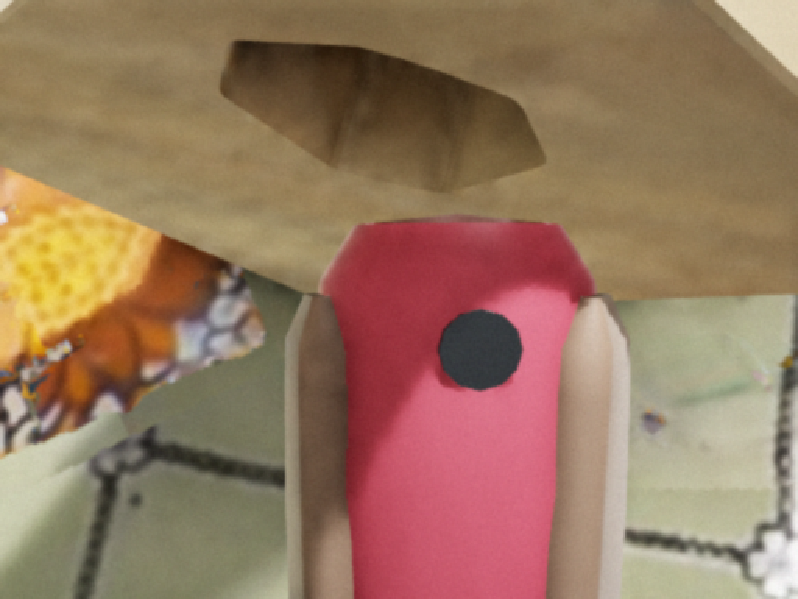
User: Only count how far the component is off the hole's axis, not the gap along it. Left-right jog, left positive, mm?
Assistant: 9.5 mm
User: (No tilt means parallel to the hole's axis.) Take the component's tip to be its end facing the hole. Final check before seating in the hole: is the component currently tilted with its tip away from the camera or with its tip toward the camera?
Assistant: It is tilted with its tip 16° toward the camera.
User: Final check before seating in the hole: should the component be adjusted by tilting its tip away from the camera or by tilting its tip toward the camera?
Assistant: It should be adjusted by tilting its tip 16° away from the camera.
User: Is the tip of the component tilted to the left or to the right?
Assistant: The tip is tilted to the left.
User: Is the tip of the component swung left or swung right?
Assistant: It's swung left.
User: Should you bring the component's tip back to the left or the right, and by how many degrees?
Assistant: The right, 14°
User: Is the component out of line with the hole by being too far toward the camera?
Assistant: Yes
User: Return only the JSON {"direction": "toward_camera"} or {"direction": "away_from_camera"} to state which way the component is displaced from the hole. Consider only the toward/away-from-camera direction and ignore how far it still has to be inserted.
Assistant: {"direction": "toward_camera"}
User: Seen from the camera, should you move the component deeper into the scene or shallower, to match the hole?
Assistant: Deeper
